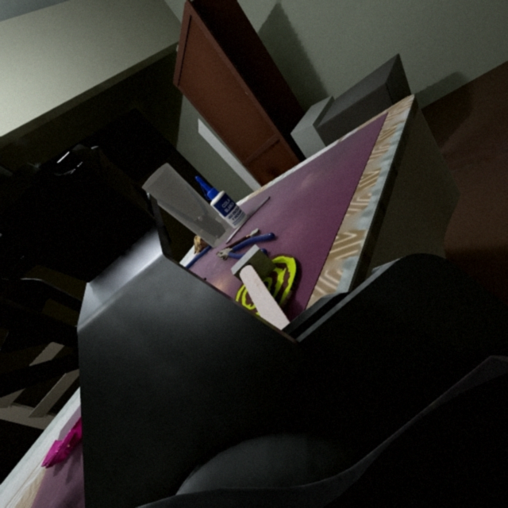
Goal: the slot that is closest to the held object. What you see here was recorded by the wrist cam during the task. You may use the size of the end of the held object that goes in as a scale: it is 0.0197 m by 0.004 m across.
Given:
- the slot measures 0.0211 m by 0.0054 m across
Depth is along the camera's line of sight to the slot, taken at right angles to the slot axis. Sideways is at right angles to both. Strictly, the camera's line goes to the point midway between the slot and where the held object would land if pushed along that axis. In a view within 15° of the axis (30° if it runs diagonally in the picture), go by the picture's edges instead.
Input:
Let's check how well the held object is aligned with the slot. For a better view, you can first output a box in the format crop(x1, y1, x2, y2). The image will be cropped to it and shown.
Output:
crop(190, 210, 290, 310)
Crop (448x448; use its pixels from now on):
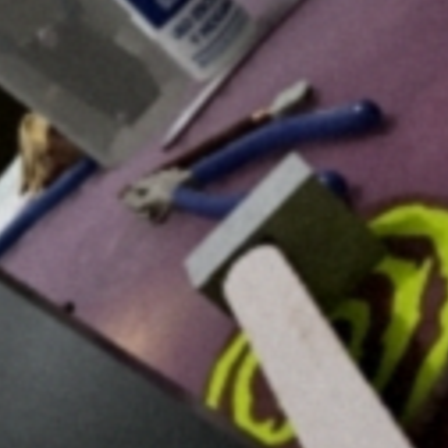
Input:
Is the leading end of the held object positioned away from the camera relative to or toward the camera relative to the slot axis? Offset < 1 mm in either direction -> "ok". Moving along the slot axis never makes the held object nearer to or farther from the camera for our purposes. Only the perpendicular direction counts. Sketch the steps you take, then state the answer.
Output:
Leading end at (246, 260), slot at (248, 263)
Gap along the axis ≈ 2.3 mm
Pushed straight in, it lands at (244, 257)
Its miss has a component of 7.1 px toward the camera
Scale that way ≈ 3.04 px/mm
Offset = 7.1 / 3.04 = 2.3 mm
=> Toward
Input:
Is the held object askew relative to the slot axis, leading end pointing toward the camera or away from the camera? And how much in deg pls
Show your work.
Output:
If it were straight, the held object would be seen about 26° from end-on
It's seen about 33° from end-on
Its rear end leans 33 - 26 = 7° away from the camera, so its leading end points toward the camera
=> Toward, 7°
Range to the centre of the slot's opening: 25.0 cm
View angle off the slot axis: 26°
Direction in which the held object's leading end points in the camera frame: [-0.32, -0.41, 0.86]
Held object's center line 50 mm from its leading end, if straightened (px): (291, 340)
